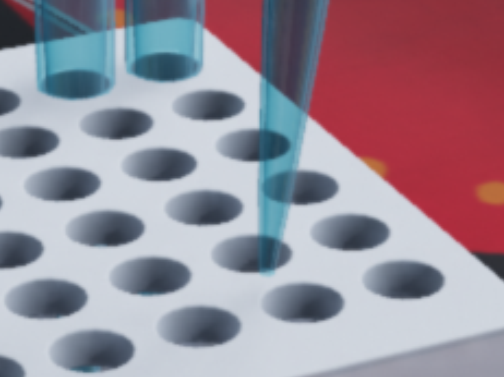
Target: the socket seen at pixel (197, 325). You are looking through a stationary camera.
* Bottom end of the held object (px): [266, 272]
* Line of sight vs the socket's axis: 60.6 degrees
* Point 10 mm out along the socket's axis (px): [197, 227]
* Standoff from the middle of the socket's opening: 2 mm
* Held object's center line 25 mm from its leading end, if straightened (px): [270, 22]
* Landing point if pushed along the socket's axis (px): [266, 287]
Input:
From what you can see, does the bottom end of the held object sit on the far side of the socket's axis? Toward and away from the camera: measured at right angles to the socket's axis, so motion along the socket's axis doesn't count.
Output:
Yes
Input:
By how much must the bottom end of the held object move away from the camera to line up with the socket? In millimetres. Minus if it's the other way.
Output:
-7
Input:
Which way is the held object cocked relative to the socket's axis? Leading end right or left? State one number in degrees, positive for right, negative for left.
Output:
-4.2
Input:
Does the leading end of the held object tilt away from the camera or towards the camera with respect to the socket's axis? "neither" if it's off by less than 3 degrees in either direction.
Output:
Away
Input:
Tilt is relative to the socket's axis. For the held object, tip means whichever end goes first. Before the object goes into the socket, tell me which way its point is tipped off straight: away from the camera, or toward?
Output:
Away
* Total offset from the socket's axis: 10 mm
